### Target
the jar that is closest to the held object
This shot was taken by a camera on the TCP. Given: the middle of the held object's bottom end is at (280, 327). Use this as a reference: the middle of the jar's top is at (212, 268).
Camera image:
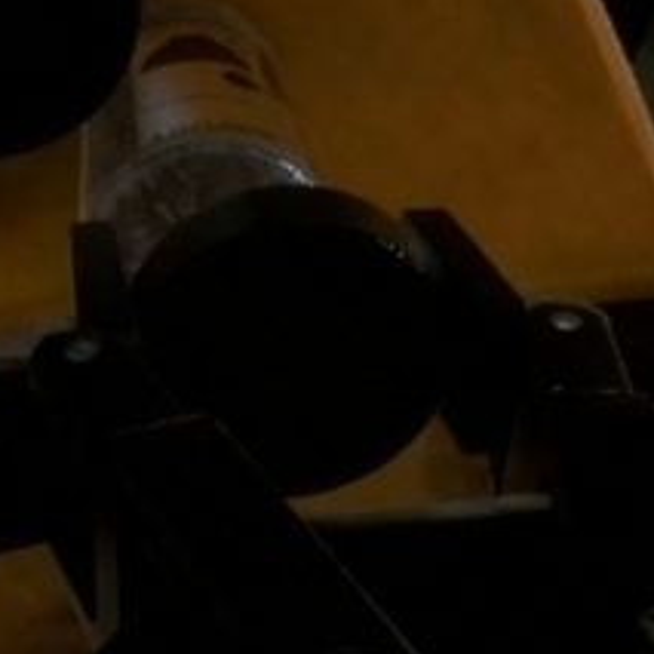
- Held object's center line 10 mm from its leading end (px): (290, 368)
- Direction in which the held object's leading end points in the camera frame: [0.03, -0.46, 0.89]
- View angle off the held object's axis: 34 degrees
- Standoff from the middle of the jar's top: 26.0 mm
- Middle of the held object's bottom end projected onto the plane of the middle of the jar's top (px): (257, 232)
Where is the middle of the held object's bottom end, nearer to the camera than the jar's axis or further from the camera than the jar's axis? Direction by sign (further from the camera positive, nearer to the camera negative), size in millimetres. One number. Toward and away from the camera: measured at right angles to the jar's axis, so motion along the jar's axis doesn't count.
-4.8
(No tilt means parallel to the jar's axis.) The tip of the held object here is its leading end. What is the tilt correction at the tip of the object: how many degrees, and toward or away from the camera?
3° toward the camera
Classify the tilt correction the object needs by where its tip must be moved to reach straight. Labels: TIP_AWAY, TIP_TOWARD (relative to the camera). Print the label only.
TIP_TOWARD
